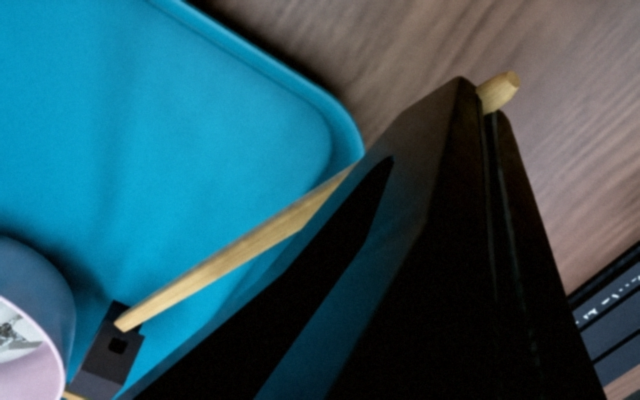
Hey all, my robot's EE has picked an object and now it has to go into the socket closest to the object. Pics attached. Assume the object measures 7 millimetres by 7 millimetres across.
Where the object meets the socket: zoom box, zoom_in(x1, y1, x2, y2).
zoom_in(70, 270, 170, 370)
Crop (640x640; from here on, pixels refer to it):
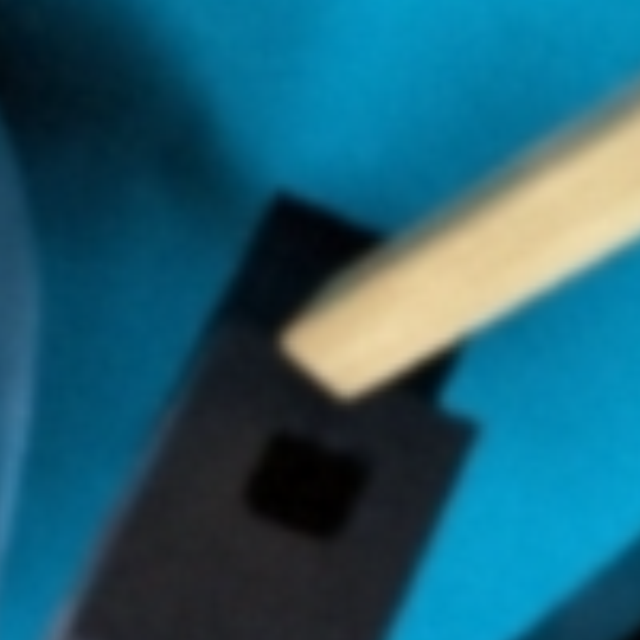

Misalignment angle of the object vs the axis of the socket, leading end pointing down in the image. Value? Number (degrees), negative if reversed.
-12

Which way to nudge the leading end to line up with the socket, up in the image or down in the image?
Down

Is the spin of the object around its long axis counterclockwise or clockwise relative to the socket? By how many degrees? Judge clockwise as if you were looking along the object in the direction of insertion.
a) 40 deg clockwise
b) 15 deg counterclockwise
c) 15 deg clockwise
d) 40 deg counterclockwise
c

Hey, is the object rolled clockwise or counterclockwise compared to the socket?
Clockwise
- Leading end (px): [342, 337]
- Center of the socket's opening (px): [309, 479]
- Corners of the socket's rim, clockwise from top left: [283, 412], [379, 452], [336, 546], [237, 506]
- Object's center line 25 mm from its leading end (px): [418, 290]
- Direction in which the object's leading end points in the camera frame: [-0.50, 0.31, 0.81]
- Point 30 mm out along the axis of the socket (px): [410, 346]
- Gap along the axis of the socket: 6.5 mm
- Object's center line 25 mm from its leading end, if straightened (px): [427, 217]
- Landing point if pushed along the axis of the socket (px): [322, 365]
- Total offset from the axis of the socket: 8.7 mm
